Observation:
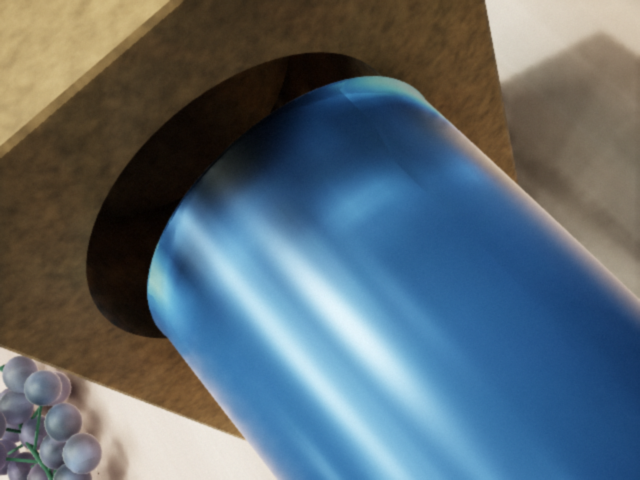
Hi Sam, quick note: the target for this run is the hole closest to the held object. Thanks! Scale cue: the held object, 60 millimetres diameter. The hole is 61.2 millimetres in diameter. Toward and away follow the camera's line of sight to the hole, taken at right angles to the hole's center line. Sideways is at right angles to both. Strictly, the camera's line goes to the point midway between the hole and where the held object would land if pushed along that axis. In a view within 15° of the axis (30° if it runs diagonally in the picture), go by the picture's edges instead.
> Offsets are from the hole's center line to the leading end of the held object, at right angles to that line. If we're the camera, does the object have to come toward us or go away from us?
toward us
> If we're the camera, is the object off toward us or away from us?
away from us
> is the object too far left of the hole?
no
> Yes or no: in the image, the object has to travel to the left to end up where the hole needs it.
Yes
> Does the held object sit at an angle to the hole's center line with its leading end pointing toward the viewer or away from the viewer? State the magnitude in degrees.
Toward, 1°
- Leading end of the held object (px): [299, 221]
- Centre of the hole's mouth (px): [257, 210]
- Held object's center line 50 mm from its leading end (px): [502, 444]
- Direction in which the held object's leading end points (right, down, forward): [-0.60, -0.65, 0.47]
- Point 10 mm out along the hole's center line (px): [290, 249]
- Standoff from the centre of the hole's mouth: 3.8 mm
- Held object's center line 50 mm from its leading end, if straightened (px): [498, 446]
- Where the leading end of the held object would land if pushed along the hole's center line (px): [287, 207]
